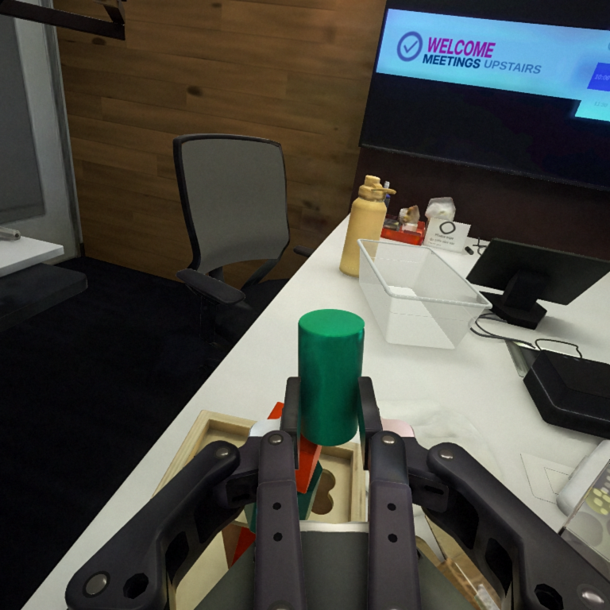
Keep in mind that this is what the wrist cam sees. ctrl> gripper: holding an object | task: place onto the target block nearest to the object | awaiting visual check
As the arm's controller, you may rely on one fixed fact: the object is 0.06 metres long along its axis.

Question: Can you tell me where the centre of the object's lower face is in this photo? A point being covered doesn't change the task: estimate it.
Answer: (327, 426)
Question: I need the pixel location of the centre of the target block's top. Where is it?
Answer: (294, 425)
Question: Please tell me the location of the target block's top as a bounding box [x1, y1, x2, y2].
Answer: [256, 399, 328, 455]
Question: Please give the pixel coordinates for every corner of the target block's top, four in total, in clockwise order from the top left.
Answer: (277, 399), (328, 416), (314, 455), (256, 435)
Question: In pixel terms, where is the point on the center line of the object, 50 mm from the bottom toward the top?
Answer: (330, 340)
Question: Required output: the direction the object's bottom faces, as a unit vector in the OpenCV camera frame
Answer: [0.00, 0.92, 0.38]
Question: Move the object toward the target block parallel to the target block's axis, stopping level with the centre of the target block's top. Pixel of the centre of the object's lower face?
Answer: (326, 431)
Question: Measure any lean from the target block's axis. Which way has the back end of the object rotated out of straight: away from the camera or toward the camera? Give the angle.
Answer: Away from the camera, 3°
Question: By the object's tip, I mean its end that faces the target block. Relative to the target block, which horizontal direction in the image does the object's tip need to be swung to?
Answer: Left
